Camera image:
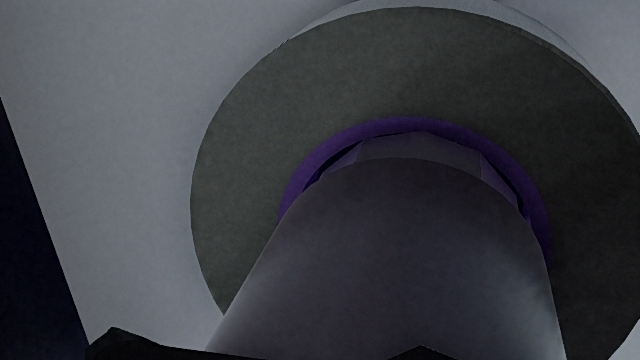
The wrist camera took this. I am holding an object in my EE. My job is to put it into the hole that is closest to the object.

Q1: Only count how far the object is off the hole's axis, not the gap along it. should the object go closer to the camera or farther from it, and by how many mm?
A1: farther from the camera, 6 mm
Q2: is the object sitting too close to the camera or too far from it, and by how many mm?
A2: too close to the camera, 6 mm
